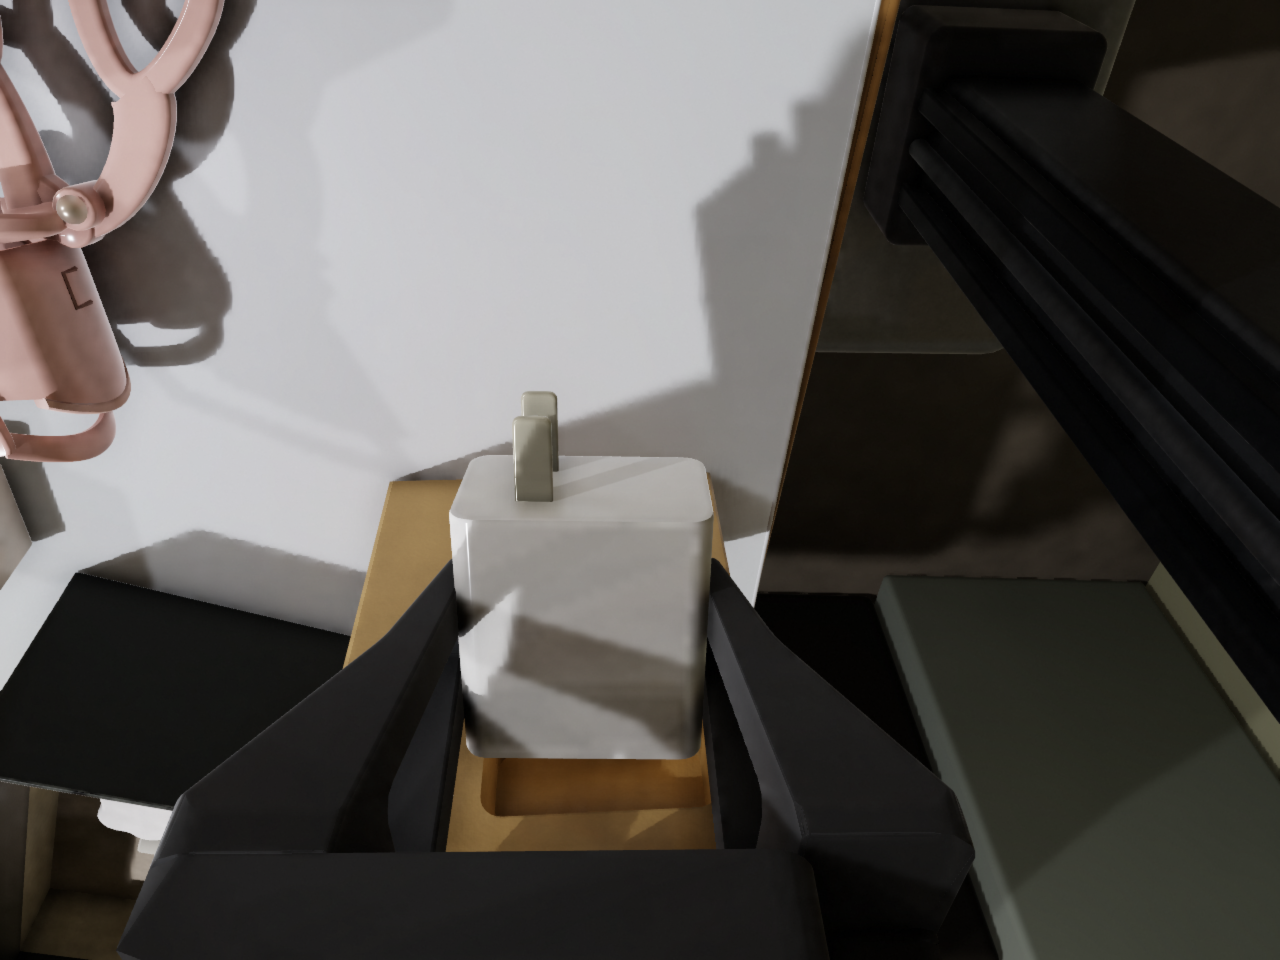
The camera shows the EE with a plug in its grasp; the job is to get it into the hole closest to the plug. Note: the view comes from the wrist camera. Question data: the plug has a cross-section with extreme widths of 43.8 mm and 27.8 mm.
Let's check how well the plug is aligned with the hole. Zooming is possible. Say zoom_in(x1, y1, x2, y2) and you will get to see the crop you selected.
zoom_in(180, 210, 930, 960)
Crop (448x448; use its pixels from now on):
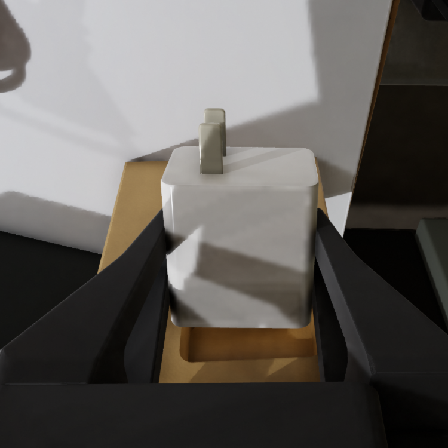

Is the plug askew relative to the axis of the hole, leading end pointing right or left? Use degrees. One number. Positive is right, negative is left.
-1

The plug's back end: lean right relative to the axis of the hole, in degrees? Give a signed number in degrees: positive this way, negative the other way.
1

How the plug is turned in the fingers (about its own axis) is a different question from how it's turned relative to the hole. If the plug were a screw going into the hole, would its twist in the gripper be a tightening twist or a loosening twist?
It would be a tightening twist of 2 degrees.

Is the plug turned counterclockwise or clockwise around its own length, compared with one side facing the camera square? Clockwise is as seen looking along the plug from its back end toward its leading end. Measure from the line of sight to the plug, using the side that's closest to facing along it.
Clockwise

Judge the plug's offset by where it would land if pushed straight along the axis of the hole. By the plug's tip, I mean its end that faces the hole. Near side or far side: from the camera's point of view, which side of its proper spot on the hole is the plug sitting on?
Near side

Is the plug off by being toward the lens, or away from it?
Toward the lens, 2.0 mm.

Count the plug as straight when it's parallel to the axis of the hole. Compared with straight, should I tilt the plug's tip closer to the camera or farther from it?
Farther from the camera.

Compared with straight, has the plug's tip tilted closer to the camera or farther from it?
Closer to the camera.

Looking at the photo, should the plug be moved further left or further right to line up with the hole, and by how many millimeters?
Further right, 2.3 mm

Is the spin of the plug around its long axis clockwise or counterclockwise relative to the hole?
Clockwise

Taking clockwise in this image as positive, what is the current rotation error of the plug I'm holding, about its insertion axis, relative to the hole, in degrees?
+3°
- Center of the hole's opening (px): [250, 319]
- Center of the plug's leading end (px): [242, 300]
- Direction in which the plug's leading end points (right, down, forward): [-0.02, 0.91, 0.41]
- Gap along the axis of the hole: 13.1 mm
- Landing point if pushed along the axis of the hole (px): [243, 324]
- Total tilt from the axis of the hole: 14°
